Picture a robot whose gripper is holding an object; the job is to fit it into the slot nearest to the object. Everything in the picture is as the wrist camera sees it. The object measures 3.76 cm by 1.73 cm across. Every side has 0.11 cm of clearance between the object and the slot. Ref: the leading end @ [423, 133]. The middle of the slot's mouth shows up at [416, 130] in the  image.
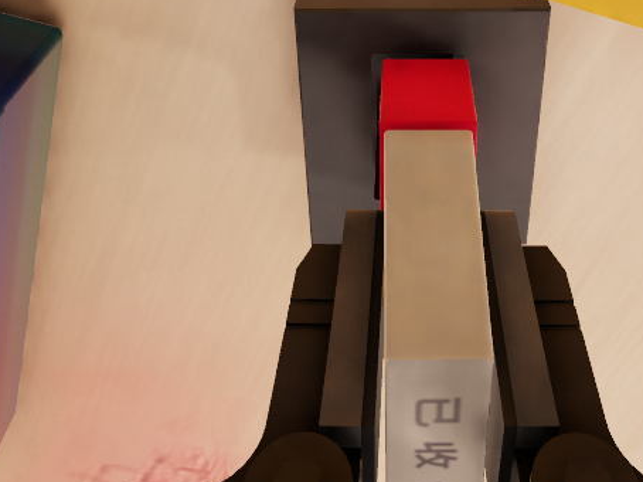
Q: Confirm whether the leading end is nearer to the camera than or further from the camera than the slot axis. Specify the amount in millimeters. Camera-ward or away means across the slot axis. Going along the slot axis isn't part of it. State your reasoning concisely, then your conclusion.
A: Leading end at [423, 133], slot at [416, 130]
Gap along the axis ≈ 3.7 mm
Pushed straight in, it lands at [423, 122]
Its miss has a component of 8.3 px nearer to the camera
Scale that way ≈ 3.67 px/mm
Offset = 8.3 / 3.67 = 2.3 mm
=> Nearer, 2.3 mm
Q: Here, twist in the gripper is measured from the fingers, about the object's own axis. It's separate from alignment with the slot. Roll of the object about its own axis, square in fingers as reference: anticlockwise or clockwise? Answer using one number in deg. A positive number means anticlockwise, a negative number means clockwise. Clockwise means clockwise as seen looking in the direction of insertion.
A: 1
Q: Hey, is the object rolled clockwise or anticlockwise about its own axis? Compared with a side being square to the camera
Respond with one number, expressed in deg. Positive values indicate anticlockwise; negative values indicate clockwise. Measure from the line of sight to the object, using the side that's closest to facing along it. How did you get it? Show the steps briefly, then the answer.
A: Across its leading end, its midline runs from [383, 133] to [464, 133]
Square to the camera, that would run from [383, 135] to [464, 131]
So it's rolled about 3° clockwise
=> -3
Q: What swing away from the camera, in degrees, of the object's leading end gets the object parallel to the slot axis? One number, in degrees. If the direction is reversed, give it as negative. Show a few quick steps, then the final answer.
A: If it were straight, the object would be seen about 39° from end-on
It's seen about 38° from end-on
Its back end leans 39 - 38 = 1° nearer to the camera, so its leading end points further from the camera
=> -1
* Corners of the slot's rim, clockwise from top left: [370, 54], [464, 53], [457, 199], [374, 200]
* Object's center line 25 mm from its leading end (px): [427, 221]
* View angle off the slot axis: 39°
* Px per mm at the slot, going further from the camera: 3.7
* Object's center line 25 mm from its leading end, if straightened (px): [428, 223]
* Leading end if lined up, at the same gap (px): [417, 142]
